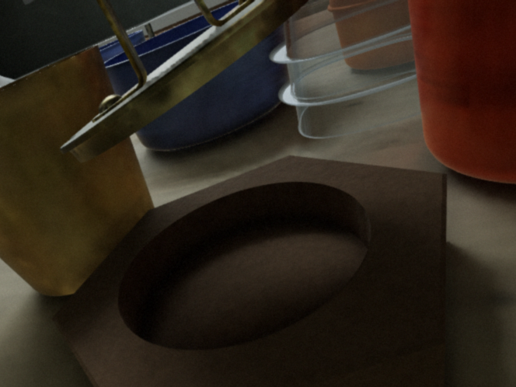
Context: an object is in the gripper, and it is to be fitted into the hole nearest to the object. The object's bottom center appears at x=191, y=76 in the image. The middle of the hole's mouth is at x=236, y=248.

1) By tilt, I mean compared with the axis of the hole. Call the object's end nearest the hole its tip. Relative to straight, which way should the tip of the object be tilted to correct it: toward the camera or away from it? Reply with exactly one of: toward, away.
away
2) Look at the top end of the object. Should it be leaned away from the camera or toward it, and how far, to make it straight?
Toward the camera, 4.6 degrees
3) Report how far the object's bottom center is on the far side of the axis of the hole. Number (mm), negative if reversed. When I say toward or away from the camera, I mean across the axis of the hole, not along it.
11.7
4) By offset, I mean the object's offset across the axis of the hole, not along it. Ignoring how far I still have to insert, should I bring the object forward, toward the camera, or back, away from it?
I should bring it forward.
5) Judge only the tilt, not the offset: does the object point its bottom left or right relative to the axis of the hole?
right
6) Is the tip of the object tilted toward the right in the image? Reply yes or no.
yes
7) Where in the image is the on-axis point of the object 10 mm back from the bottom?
x=161, y=24
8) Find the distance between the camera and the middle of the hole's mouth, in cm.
9.1 cm
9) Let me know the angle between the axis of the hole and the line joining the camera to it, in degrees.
58.9°
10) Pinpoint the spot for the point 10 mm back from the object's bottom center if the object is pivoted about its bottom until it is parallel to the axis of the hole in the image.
x=171, y=18
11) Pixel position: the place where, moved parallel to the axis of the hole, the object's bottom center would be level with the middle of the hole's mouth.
x=242, y=220
